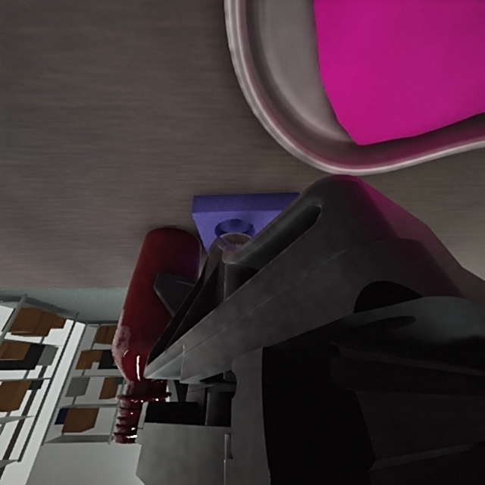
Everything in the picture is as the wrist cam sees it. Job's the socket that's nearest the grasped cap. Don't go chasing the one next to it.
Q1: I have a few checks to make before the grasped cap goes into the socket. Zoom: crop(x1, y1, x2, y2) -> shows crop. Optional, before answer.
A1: crop(180, 170, 280, 270)
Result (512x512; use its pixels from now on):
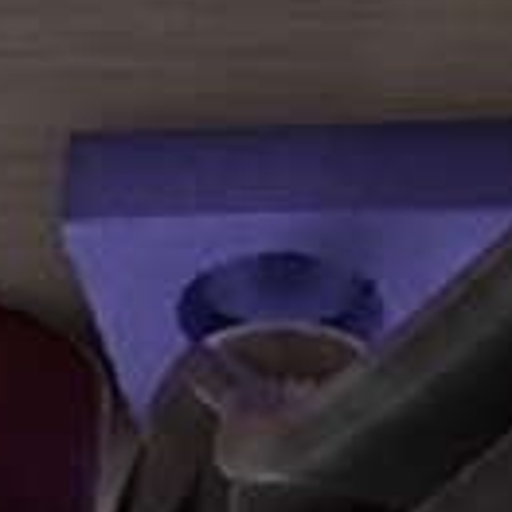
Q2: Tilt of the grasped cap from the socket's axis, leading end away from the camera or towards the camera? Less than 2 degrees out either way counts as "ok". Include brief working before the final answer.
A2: Leading end at (280, 391)
10 mm back along its center line: (281, 448)
If it were straight, that would be at (279, 453)
The difference has a component of 4.9 px towards the camera
At about 3.38 px/mm, that's 4.9 / 3.38 = 1.4 mm
Its rear end leans asin(1.4 / 10) = 8° that way, so its leading end points away from the camera
Final answer: Away
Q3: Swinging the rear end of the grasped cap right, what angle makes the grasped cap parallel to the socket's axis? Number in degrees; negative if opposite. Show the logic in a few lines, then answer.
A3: Leading end at (280, 391)
10 mm back along its center line: (281, 448)
If it were straight, that would be at (279, 453)
The difference has a component of 1.4 px right
At about 7.4 px/mm, that's 1.4 / 7.4 = 0.2 mm
Its rear end leans asin(0.2 / 10) = 1° that way, so its leading end points left
Final answer: -1
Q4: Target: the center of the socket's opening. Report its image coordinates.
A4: (281, 317)
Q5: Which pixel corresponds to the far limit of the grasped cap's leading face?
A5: (280, 453)
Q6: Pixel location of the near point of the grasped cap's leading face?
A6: (280, 318)
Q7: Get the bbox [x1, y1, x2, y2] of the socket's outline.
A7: [176, 252, 385, 372]
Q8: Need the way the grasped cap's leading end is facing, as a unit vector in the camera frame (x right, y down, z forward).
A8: [-0.04, -0.77, 0.64]
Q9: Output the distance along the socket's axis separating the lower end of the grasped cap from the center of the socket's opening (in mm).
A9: 13.1
